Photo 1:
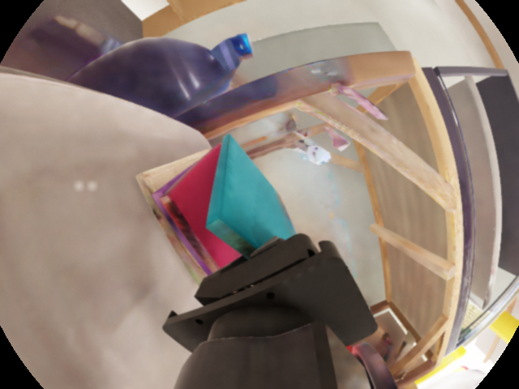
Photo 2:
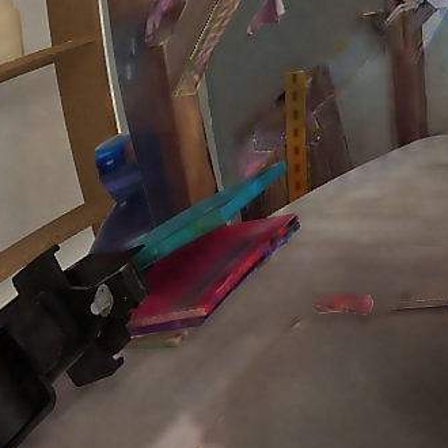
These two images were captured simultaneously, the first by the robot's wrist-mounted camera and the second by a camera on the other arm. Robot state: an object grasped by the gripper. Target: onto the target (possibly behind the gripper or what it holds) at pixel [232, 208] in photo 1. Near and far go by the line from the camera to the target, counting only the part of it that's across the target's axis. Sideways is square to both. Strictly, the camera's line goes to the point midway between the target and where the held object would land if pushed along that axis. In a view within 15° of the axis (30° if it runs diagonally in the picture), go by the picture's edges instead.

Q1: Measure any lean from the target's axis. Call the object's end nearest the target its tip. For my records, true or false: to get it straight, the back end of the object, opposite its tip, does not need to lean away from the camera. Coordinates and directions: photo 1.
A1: False
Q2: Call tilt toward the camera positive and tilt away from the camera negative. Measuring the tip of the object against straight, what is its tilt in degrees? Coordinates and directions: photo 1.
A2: -5°
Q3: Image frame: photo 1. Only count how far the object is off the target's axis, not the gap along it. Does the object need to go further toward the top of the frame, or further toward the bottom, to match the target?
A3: Further toward the top
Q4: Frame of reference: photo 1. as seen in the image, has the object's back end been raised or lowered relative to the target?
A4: it's been raised.
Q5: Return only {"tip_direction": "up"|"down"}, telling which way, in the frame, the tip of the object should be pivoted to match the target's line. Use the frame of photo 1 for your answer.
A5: {"tip_direction": "up"}
